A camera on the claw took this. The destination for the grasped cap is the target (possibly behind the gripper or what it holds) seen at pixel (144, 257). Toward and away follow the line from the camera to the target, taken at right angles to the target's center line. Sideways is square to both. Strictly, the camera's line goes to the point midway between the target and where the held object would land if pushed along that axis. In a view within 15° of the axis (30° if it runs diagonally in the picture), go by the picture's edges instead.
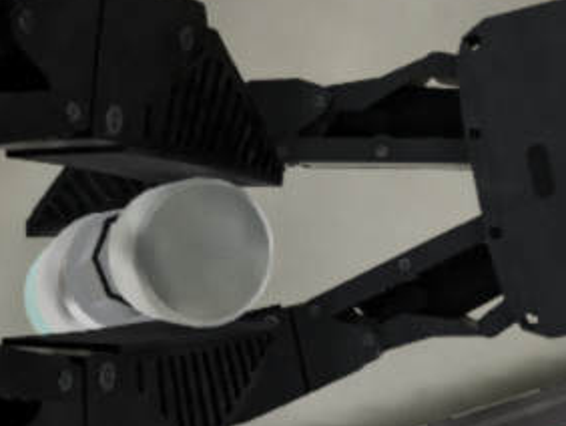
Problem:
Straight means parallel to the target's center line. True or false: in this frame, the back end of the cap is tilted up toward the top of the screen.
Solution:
False
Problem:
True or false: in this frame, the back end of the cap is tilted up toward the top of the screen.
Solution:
False
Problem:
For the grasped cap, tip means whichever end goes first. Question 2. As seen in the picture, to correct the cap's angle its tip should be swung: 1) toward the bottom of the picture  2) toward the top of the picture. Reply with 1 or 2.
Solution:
1
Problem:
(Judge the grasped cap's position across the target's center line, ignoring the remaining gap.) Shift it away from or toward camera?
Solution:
Toward
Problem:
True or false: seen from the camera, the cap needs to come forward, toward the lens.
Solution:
True
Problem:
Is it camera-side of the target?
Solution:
No.
